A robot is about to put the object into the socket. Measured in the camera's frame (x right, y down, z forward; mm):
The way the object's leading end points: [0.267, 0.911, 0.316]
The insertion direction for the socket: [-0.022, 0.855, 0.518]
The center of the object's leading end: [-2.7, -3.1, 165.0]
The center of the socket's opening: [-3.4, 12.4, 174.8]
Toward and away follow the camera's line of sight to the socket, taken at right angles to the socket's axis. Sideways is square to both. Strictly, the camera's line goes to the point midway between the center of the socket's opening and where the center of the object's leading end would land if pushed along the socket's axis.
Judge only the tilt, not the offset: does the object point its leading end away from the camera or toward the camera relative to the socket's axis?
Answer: toward
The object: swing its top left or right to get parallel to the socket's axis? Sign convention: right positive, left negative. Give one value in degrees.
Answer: 17
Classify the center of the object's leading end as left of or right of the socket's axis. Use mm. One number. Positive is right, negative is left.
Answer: 0.3
